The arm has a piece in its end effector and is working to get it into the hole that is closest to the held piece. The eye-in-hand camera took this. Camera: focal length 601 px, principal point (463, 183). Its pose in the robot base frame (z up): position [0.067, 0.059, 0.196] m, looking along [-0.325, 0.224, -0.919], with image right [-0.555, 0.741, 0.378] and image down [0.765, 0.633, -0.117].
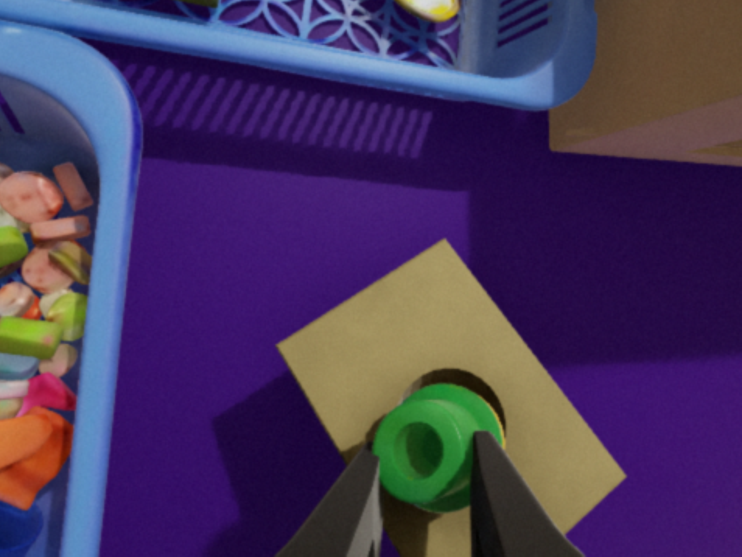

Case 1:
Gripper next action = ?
Tilt the piece's rear end 14.6° to the right and 7.4° toward the top of the picture, pivoting on its leading end. Shift the piece 4.0 mm toward the top of the picture. Then push it straight in.

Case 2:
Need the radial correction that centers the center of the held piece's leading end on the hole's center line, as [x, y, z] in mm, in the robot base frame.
[-3.4, -1.7, -1.4]

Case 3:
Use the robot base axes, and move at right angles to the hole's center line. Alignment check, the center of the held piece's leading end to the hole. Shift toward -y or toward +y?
-y

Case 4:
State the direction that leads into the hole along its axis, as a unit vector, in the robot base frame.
[0.15, 0.42, -0.89]

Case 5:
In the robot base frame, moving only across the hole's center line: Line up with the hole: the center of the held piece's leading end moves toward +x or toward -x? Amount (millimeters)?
-x, 3.4 mm

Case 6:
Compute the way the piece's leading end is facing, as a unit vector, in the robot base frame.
[-0.10, 0.55, -0.83]
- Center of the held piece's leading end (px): (450, 444)
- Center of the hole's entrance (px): (449, 426)
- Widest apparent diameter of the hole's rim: 122 px
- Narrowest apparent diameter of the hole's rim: 113 px
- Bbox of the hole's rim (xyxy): [392, 368, 506, 490]
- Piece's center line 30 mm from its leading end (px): (419, 450)
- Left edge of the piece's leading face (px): (397, 443)
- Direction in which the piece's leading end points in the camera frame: [0.15, 0.36, 0.92]

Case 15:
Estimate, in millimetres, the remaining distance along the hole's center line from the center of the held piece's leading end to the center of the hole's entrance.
Unclear from nearly end-on: about 0 to 15 mm. A look from the side would settle it.
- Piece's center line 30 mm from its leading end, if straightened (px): (466, 424)
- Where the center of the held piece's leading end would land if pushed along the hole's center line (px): (449, 446)
